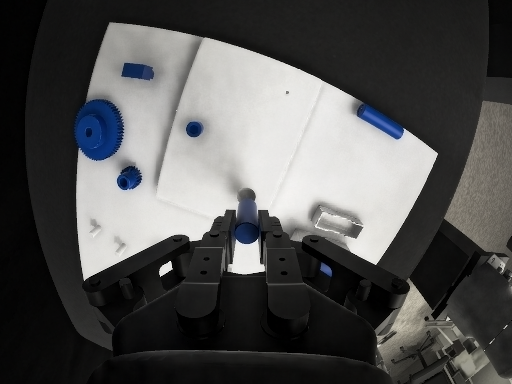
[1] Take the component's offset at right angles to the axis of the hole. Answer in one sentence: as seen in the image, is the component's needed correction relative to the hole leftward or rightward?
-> Its needed correction is leftward.
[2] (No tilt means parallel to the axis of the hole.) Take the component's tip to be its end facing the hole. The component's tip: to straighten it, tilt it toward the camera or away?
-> Toward, by 5°.
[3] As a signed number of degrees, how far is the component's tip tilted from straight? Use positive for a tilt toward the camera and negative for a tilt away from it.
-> -5°
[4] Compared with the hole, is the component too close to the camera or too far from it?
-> Too far
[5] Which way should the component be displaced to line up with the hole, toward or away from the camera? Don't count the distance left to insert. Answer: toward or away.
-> toward
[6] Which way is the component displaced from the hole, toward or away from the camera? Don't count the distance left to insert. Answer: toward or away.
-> away
